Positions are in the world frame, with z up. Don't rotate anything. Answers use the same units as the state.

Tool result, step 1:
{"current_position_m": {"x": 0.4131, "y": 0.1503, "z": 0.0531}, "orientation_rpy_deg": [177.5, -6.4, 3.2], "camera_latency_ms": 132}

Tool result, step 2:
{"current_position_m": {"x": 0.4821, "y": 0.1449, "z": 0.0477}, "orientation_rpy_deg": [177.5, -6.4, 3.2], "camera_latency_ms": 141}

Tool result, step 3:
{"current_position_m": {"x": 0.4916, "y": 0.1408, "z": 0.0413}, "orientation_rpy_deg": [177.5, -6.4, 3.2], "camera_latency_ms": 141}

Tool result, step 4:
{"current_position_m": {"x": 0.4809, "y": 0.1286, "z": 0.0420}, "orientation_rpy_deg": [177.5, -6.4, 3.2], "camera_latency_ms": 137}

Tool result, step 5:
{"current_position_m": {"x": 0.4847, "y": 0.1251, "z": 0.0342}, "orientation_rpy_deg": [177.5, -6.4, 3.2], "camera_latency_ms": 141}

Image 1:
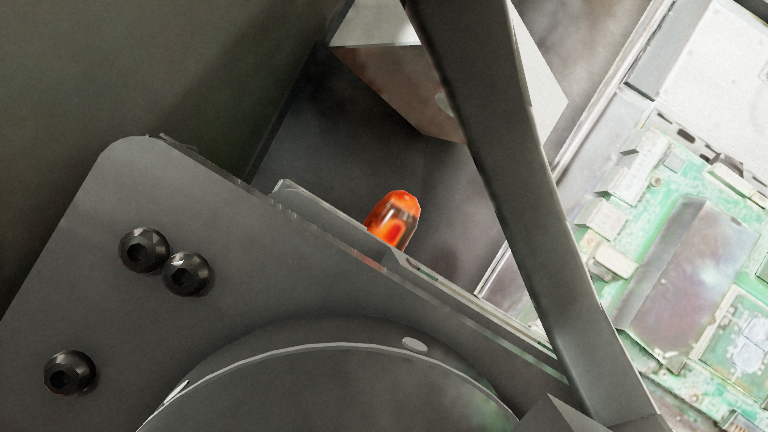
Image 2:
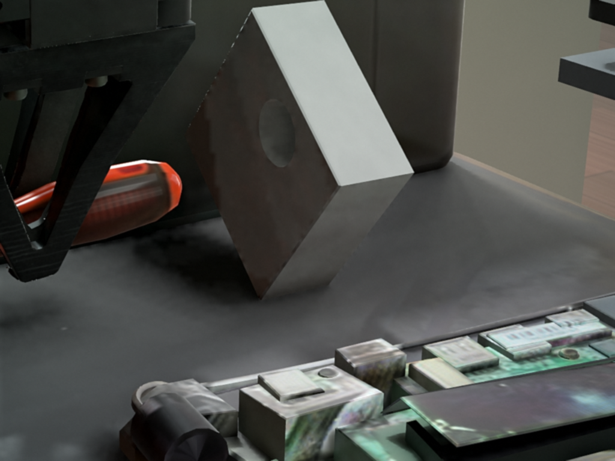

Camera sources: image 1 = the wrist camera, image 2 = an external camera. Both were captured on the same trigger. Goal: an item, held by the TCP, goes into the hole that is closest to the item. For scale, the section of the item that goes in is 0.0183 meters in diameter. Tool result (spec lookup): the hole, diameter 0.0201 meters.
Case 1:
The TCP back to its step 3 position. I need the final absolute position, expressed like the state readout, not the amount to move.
{"x": 0.4916, "y": 0.1408, "z": 0.0413}
